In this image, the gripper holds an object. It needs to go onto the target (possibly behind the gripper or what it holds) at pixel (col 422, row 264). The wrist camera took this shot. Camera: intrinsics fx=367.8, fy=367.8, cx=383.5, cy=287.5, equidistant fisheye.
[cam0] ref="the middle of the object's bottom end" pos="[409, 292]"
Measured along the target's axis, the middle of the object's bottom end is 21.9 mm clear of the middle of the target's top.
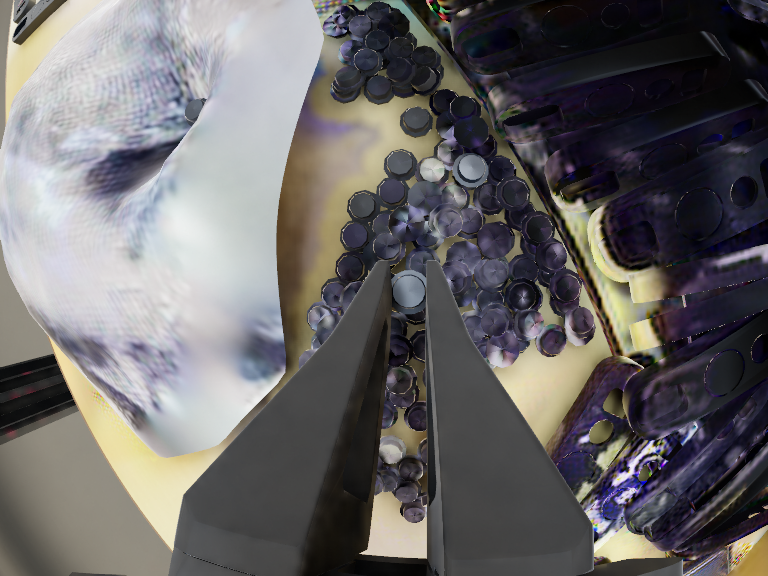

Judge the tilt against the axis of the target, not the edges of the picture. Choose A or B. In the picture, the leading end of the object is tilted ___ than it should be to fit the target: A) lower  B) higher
A

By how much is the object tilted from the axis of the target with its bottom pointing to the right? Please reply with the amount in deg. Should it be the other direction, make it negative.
0

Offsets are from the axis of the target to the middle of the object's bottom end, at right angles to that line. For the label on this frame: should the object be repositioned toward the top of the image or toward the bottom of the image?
Top
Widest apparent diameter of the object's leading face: 44 px
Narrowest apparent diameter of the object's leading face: 43 px
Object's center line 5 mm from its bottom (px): [408, 291]
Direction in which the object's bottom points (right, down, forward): [0.10, 0.07, 0.99]
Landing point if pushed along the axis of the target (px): [411, 287]
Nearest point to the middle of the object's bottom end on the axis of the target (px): [422, 264]
